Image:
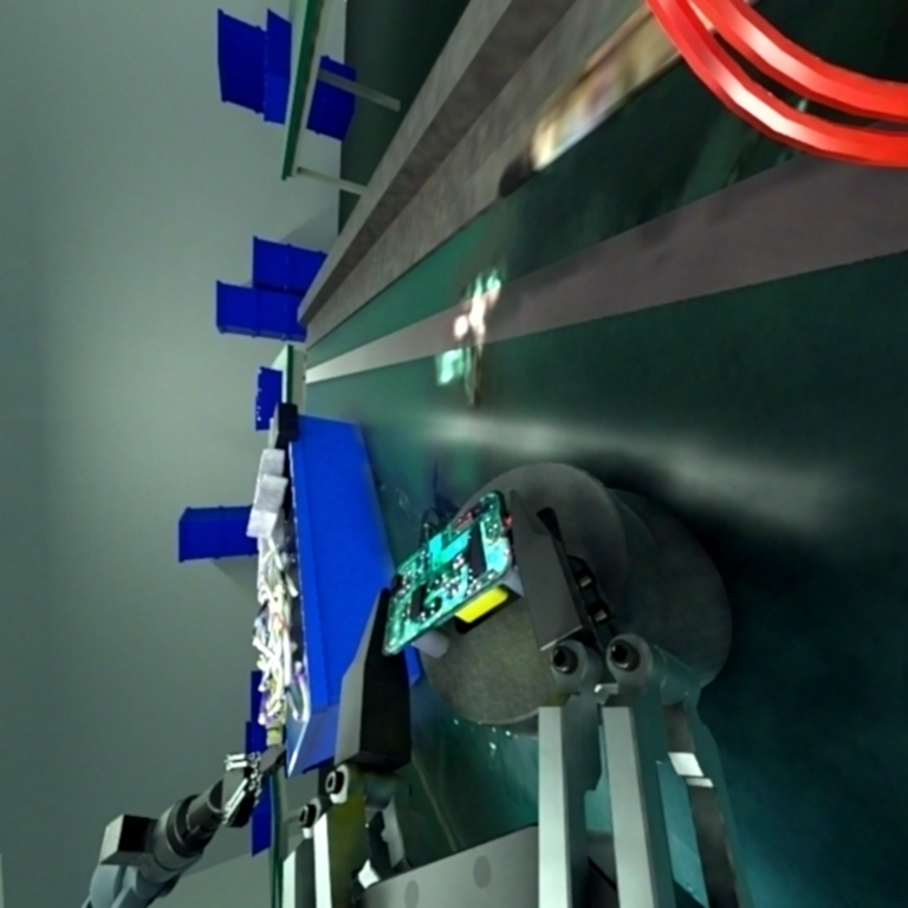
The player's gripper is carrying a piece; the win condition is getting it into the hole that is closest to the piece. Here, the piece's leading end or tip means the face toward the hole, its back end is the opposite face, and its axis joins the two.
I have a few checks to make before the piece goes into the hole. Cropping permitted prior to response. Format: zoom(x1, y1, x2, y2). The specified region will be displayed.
zoom(350, 390, 690, 730)
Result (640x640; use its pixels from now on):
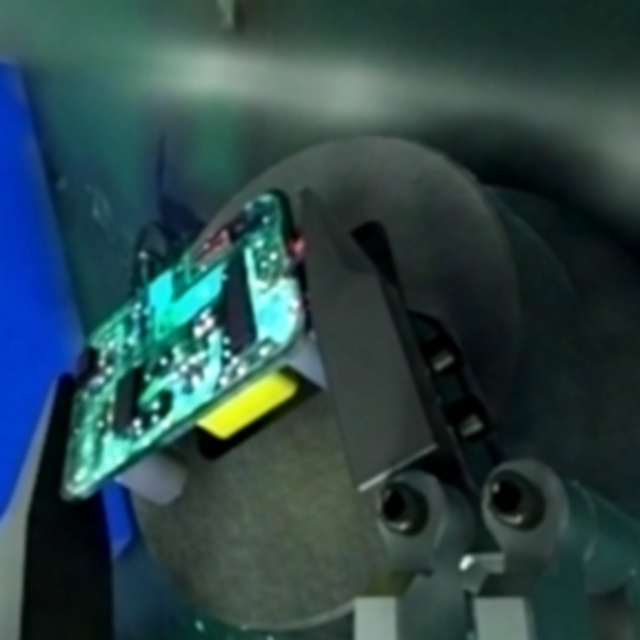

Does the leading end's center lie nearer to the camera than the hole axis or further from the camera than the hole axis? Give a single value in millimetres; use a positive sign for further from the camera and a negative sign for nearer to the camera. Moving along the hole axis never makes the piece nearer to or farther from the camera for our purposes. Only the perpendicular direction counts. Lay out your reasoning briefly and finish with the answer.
Leading end at (248, 390), hole at (286, 342)
Gap along the axis ≈ 5.0 mm
Pushed straight in, it lands at (265, 398)
Its miss has a component of 5.3 px nearer to the camera
Scale that way ≈ 3.3 px/mm
Offset = 5.3 / 3.3 = 1.6 mm
Answer: -1.6

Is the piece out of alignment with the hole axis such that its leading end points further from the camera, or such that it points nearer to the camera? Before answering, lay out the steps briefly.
If it were straight, the piece would be seen about 49° from end-on
It's seen about 54° from end-on
Its back end leans 54 - 49 = 5° further from the camera, so its leading end points nearer to the camera
Answer: Nearer
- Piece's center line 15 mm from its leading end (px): (196, 355)
